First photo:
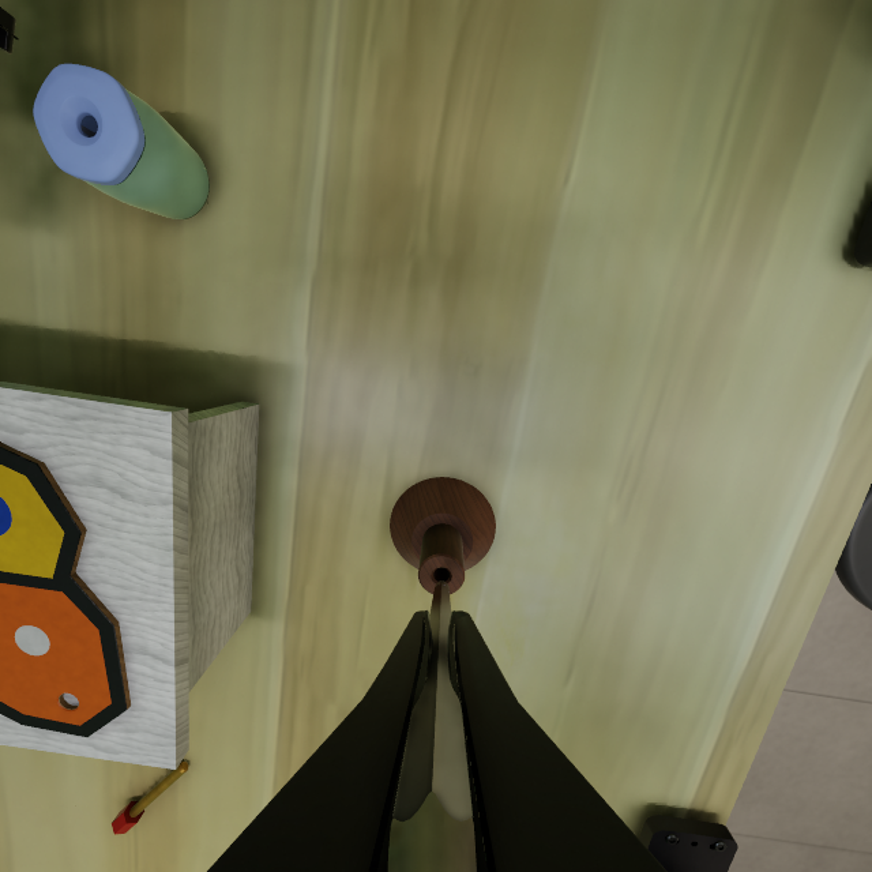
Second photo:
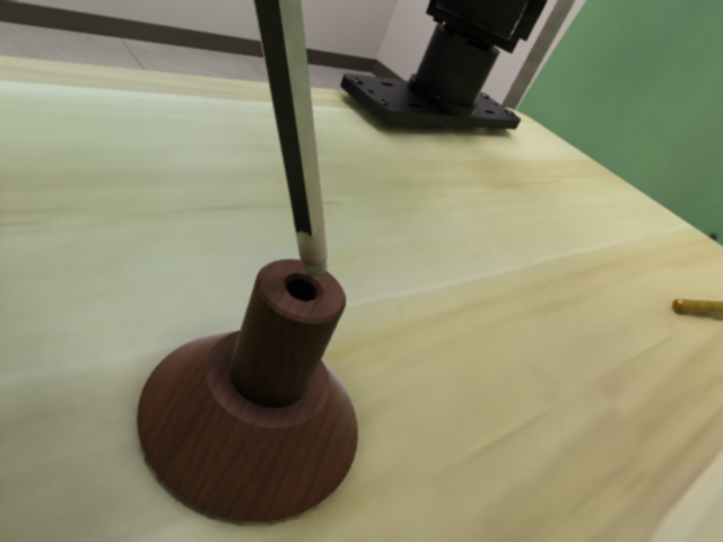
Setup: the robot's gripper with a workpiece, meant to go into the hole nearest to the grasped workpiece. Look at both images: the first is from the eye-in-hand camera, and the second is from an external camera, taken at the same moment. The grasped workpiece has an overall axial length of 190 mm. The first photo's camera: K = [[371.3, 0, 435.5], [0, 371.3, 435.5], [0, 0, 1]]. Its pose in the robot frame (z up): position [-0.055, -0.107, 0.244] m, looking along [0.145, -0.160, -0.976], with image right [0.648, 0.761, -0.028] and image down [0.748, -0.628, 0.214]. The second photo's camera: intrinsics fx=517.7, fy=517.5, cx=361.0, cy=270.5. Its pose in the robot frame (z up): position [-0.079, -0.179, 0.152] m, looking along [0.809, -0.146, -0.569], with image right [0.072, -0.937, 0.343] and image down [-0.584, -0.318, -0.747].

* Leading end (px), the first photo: (441, 587)
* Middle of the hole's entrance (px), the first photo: (441, 576)
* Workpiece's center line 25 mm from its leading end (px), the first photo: (441, 593)
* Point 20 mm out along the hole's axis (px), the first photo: (440, 599)
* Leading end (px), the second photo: (315, 268)
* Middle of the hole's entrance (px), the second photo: (303, 287)
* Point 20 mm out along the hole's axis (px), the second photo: (324, 230)
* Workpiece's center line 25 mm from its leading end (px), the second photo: (307, 209)
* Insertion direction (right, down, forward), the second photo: [-0.34, 0.75, 0.57]
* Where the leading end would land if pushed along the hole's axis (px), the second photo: (309, 283)
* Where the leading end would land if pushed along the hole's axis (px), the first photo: (442, 580)

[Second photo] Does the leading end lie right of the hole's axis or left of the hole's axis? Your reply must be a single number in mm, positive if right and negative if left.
1.4

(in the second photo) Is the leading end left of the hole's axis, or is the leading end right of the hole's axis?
Right

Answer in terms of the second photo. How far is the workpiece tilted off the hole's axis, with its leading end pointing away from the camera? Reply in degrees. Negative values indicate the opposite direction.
23

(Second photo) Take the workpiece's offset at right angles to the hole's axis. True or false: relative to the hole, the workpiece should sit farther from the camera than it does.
False

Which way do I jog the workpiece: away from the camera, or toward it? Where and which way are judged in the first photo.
toward

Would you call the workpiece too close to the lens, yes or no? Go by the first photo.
No
